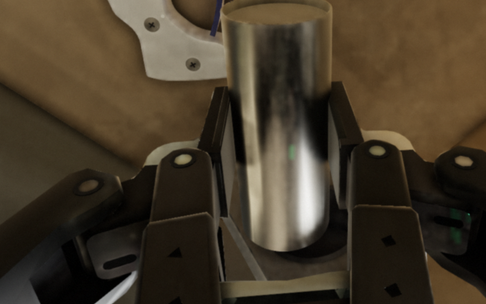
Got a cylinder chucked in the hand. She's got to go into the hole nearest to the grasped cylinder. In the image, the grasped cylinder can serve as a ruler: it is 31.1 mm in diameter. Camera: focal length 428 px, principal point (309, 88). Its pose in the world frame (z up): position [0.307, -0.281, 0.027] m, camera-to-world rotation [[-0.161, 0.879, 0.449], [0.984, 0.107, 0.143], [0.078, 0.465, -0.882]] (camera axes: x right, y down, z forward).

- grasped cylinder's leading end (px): (286, 217)
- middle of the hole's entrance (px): (314, 220)
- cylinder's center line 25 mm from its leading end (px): (283, 161)
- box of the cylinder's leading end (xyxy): [242, 189, 329, 251]
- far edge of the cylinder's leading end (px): (280, 189)
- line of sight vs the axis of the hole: 45 degrees
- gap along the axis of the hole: 7 mm
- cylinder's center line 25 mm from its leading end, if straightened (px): (271, 163)
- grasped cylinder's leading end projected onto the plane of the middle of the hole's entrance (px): (289, 232)
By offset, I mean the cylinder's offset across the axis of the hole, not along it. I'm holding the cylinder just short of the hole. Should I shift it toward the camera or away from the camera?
I should shift it away from the camera.
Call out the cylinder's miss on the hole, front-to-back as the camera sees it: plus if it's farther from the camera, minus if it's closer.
-3 mm
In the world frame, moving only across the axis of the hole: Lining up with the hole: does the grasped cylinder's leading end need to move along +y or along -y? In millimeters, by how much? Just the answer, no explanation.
+y, 9 mm
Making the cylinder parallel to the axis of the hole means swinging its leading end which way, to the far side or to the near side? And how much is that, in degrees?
0 degrees
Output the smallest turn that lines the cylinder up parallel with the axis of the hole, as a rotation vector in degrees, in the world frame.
[0, 1, 9]
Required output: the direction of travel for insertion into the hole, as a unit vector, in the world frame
[0.95, 0.32, 0.00]
